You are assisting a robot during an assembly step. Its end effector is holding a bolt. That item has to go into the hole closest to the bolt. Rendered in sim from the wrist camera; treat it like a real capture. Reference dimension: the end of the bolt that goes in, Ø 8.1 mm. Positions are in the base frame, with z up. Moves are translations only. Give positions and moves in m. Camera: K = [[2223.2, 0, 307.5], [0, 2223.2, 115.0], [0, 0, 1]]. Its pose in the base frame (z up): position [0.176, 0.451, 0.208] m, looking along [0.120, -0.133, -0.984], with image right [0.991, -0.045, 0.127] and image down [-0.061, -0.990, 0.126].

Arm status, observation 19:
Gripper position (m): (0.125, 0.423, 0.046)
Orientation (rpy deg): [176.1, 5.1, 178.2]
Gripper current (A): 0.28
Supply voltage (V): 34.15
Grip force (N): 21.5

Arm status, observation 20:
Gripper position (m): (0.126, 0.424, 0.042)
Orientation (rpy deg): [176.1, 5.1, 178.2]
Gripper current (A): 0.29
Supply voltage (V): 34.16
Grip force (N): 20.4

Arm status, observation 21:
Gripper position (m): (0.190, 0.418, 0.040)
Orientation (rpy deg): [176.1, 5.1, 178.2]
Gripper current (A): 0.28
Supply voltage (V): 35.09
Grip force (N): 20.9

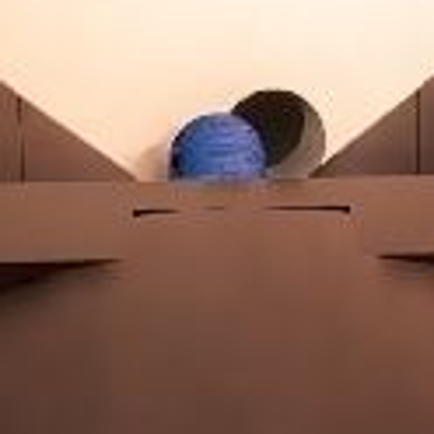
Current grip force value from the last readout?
20.9 N
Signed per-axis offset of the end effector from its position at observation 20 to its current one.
(0.064, -0.006, -0.002)
